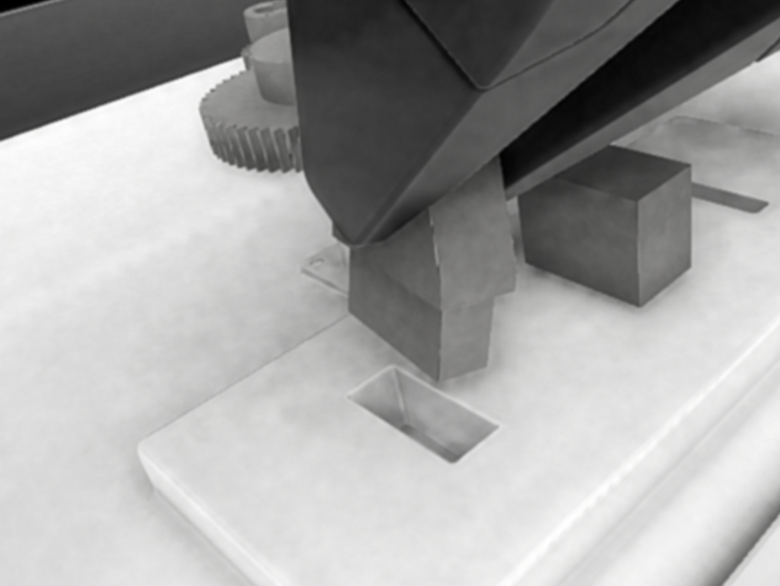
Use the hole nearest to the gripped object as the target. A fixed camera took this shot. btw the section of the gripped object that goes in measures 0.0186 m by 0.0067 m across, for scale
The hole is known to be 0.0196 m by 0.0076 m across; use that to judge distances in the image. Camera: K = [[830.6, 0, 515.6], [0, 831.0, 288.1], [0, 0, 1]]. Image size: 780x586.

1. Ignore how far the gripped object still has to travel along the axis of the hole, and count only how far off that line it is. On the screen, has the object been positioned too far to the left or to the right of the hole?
It has been positioned too far to the right.
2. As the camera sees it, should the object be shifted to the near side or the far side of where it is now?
the near side
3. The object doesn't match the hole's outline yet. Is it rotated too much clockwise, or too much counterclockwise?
It's rotated too much clockwise.
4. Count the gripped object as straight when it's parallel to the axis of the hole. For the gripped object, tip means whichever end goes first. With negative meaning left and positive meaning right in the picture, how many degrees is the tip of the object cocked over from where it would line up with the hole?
-14°
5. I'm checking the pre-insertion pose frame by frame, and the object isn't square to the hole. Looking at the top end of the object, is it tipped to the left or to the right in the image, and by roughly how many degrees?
To the right, about 14°
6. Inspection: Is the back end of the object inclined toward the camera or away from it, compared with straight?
The back end is inclined 5° away from the camera.
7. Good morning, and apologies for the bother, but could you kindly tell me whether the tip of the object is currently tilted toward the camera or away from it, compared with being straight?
Toward
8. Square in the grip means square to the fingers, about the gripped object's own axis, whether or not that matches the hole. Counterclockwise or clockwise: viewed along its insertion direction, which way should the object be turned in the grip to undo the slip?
It should be turned counterclockwise in the grip.
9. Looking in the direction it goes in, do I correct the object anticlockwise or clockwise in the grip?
anticlockwise
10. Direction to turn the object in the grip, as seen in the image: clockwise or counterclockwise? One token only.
counterclockwise
